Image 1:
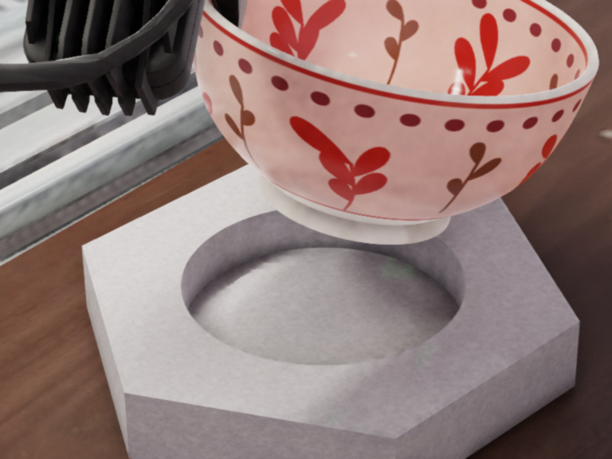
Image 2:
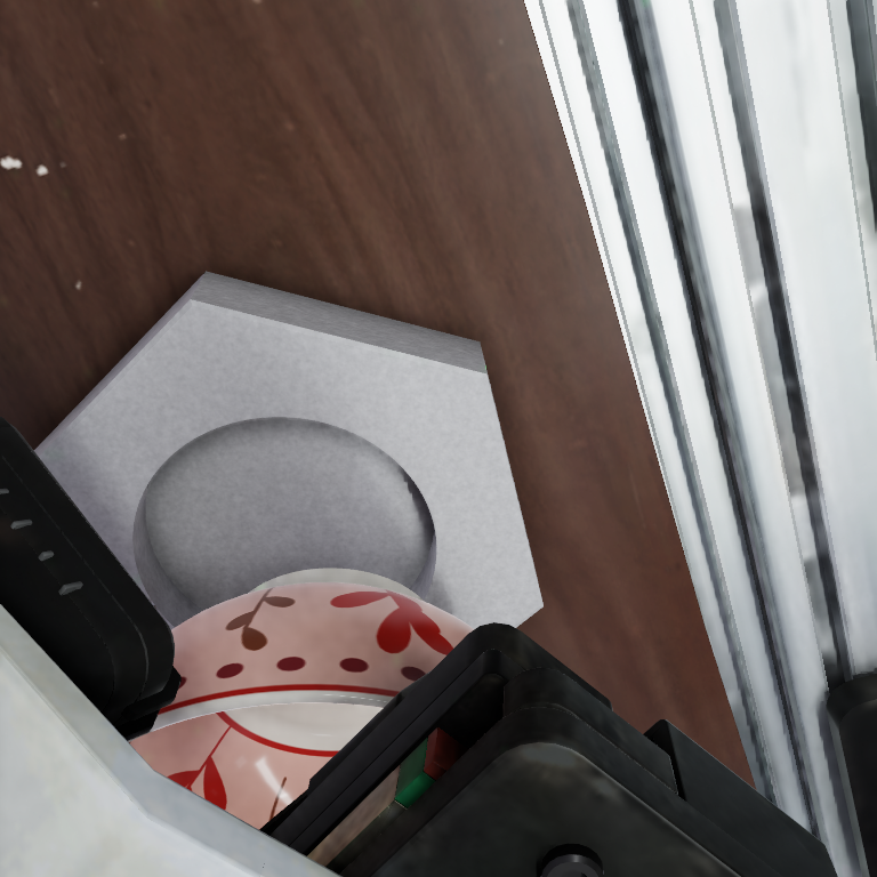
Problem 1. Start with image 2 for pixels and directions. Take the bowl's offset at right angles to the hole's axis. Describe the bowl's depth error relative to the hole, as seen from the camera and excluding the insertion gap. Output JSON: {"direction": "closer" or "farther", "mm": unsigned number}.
{"direction": "farther", "mm": 15.4}
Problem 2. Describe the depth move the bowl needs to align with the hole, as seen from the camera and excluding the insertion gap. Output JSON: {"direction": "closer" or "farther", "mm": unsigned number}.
{"direction": "closer", "mm": 15.4}
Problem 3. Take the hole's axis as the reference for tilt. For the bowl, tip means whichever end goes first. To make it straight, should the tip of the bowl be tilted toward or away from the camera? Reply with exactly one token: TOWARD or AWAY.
AWAY
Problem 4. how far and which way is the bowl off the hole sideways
15.1 mm right
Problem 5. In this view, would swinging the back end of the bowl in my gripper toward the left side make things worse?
No
